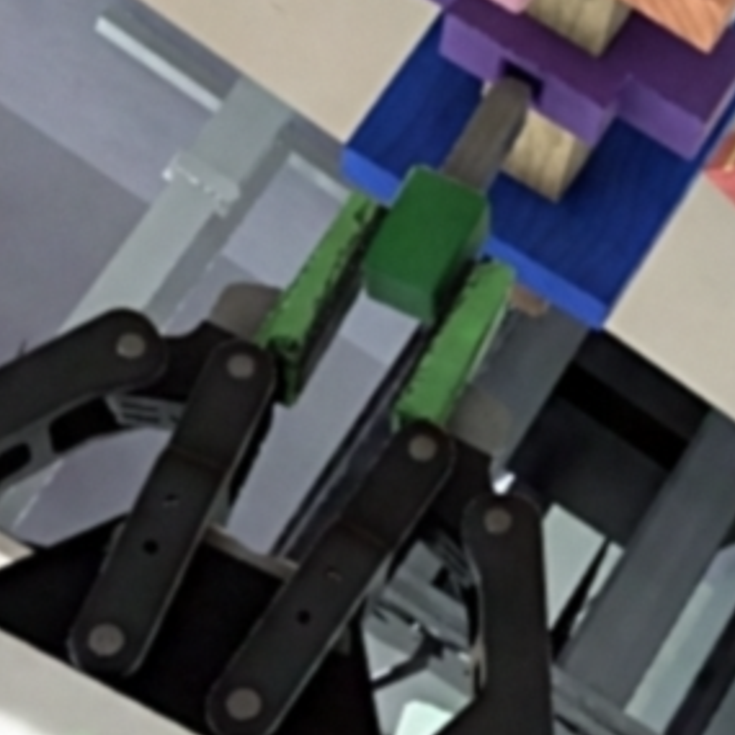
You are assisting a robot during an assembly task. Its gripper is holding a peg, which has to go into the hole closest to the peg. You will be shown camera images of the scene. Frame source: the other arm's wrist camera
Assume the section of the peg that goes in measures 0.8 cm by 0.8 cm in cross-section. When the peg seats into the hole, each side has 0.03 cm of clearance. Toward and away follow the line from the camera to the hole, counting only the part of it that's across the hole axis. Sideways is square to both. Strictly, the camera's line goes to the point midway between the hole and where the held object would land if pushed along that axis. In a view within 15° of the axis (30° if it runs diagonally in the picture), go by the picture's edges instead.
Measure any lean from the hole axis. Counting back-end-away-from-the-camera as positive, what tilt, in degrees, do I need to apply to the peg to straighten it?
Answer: 4 degrees
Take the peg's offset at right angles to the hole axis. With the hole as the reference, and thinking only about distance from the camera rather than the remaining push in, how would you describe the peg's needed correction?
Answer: Further from the camera
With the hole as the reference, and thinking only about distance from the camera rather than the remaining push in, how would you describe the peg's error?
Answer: Closer to the camera than the target
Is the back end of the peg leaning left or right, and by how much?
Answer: Right, 4°
